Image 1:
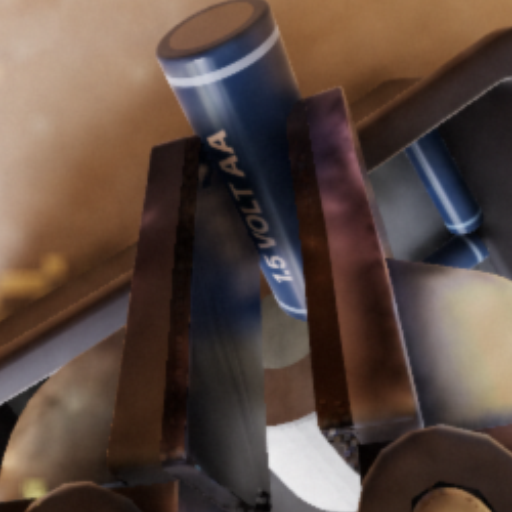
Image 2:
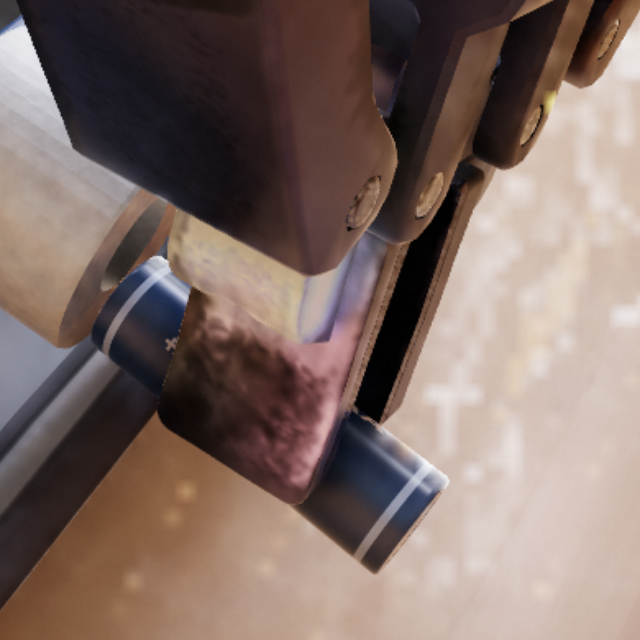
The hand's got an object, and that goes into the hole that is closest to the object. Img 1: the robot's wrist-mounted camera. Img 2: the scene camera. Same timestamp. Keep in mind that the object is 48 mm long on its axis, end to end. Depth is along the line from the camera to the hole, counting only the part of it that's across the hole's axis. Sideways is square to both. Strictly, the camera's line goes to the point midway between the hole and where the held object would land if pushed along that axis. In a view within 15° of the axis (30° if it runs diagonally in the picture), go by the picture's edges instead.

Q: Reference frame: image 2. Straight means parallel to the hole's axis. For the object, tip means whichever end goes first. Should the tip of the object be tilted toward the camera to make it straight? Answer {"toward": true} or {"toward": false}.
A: {"toward": true}
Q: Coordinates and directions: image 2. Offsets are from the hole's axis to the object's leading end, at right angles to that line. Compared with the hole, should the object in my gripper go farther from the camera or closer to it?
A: It should go farther from the camera.
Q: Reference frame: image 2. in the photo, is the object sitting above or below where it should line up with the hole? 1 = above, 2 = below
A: 2
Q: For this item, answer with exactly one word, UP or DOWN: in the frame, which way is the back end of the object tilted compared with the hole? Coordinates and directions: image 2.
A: DOWN
